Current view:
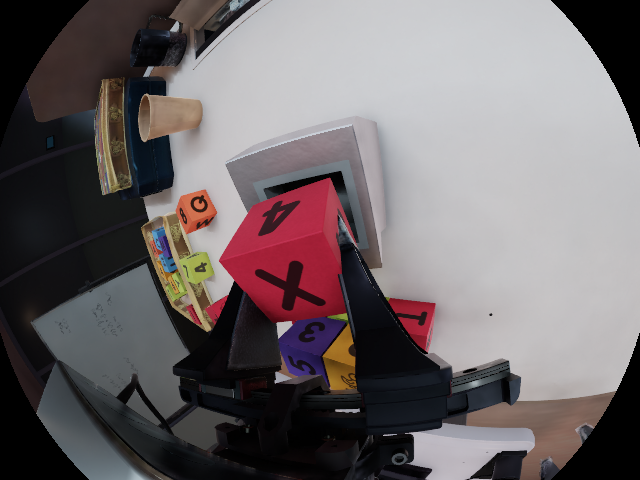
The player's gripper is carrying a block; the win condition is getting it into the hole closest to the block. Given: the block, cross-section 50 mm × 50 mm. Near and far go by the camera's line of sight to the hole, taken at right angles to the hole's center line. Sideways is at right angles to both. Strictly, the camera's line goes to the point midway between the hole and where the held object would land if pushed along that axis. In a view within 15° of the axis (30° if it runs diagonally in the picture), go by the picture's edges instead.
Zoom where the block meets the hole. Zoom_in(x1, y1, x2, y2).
zoom_in(180, 110, 400, 330)
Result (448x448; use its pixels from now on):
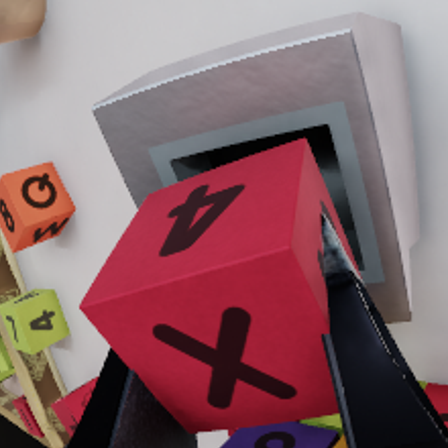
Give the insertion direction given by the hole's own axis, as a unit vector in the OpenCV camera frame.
[0.18, -0.59, 0.78]
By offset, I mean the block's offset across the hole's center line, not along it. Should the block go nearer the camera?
Yes
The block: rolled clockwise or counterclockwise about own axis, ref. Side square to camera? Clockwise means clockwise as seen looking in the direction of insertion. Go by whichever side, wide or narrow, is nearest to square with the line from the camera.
counterclockwise
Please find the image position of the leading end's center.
[257, 236]
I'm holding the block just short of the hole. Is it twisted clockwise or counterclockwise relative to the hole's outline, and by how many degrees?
Counterclockwise, 5 degrees.
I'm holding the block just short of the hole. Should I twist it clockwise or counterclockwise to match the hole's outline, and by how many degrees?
Clockwise, 5 degrees.
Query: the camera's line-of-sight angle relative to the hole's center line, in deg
33°
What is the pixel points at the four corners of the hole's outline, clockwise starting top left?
[168, 160], [328, 123], [365, 270], [224, 287]
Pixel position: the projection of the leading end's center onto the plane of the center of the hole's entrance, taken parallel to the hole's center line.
[264, 220]
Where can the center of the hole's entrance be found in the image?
[269, 215]
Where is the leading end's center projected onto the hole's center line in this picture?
[262, 231]
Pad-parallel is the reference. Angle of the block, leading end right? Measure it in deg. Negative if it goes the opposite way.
0
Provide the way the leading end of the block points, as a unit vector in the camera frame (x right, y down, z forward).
[0.09, -0.61, 0.79]
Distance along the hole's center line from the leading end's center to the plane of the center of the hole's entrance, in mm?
9.4 mm
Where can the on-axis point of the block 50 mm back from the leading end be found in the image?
[226, 364]
